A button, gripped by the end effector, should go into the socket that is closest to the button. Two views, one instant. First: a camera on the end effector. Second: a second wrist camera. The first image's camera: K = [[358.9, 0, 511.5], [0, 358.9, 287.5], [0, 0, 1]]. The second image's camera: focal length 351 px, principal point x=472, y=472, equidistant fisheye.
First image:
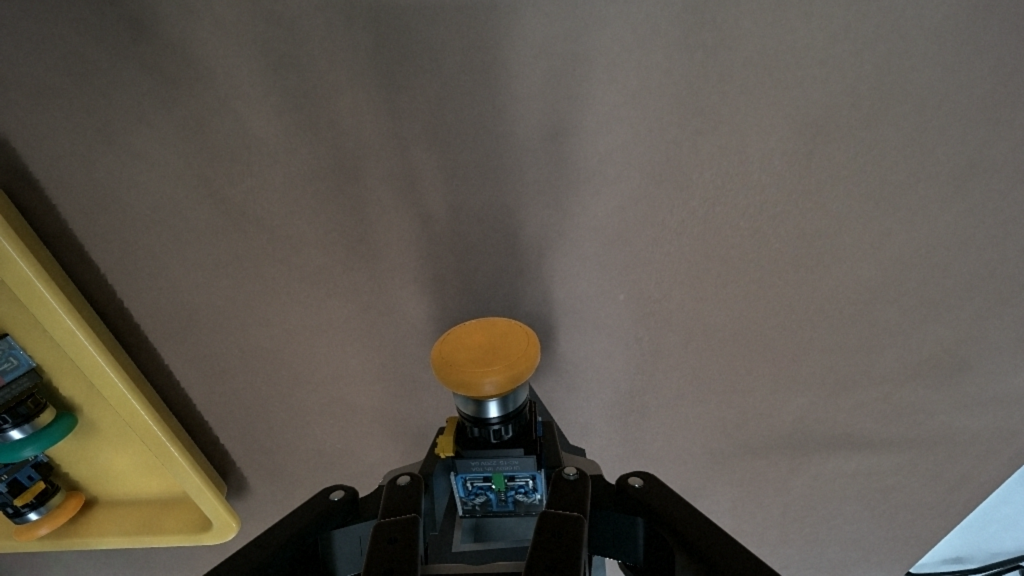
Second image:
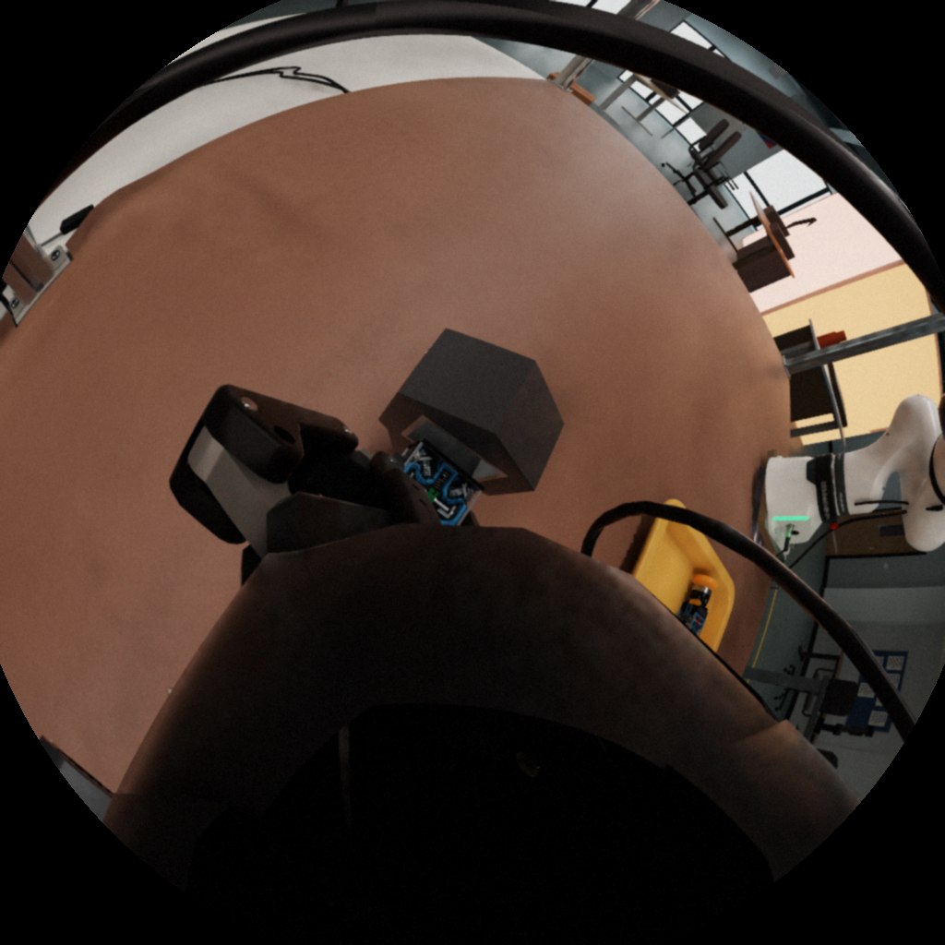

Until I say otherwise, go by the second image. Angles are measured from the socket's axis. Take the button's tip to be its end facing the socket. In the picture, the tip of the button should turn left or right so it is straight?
left

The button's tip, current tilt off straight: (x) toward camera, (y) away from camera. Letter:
x

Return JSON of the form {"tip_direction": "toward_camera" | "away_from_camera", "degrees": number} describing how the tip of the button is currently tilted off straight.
{"tip_direction": "toward_camera", "degrees": 3}

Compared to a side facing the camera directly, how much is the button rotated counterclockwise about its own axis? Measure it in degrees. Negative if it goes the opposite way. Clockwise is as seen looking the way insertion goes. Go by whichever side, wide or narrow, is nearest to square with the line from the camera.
-14

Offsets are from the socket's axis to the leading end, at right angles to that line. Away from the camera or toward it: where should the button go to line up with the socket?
Toward it

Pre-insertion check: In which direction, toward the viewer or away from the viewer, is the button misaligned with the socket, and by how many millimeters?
Away from the viewer, 3 mm
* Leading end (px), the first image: x=505, y=486
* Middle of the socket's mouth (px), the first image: x=509, y=499
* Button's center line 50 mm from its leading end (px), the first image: x=492, y=400
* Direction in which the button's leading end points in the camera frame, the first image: [0.09, 0.90, 0.43]
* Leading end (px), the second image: x=444, y=465
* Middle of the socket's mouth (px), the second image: x=450, y=453
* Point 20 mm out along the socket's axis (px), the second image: x=430, y=489
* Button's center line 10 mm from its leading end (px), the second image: x=432, y=481
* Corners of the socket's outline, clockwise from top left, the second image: x=406, y=436, x=426, y=420, x=500, y=473, x=469, y=479
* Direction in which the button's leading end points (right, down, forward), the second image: [0.54, -0.79, 0.28]
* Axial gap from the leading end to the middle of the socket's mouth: 0.5 cm
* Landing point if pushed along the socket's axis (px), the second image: x=450, y=455
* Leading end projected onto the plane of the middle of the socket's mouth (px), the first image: x=507, y=493

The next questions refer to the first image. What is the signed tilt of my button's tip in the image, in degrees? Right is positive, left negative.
-6°

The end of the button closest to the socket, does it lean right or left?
It leans left.
